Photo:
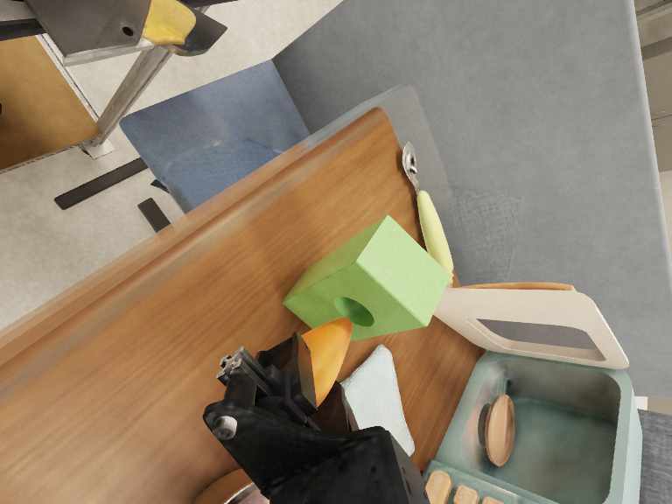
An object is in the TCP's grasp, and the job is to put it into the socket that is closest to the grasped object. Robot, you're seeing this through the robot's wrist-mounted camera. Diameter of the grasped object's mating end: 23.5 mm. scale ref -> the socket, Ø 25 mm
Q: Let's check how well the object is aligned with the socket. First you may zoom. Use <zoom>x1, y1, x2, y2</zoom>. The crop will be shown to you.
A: <zoom>300, 280, 410, 390</zoom>
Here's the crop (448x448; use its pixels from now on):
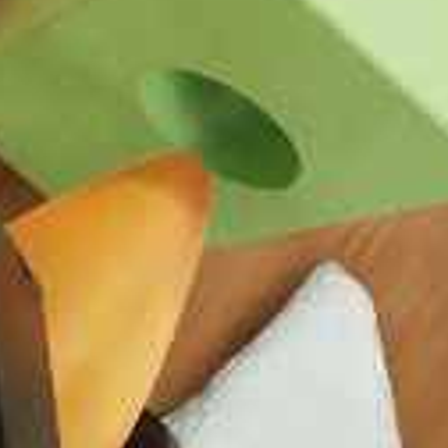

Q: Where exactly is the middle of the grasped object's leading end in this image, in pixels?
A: [198, 161]

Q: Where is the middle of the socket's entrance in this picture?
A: [218, 130]

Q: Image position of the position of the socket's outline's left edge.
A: [140, 80]

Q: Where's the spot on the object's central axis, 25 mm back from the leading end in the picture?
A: [80, 298]

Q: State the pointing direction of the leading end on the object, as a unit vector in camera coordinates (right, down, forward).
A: [0.62, -0.60, 0.51]

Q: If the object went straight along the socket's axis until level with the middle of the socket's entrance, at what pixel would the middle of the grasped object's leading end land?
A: [212, 138]

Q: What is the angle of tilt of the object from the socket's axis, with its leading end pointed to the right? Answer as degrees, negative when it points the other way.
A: 8

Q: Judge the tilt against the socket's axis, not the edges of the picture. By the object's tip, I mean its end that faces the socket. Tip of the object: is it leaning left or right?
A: Right.

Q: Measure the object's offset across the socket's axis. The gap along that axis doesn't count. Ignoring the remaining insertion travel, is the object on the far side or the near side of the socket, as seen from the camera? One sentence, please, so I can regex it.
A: It is on the far side.

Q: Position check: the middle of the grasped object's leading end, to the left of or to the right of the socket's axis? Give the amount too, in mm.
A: 0.0 mm
